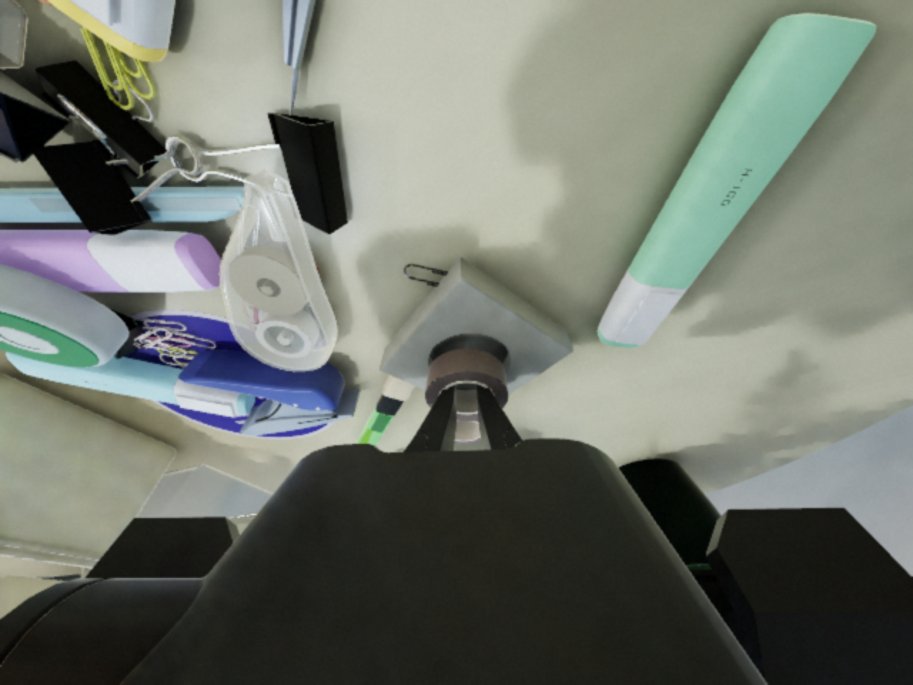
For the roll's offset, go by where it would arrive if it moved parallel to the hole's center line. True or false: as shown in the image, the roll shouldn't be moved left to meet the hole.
True

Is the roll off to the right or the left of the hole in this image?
The left

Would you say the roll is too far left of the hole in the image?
Yes

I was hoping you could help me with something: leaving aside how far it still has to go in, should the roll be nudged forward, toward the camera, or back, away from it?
forward
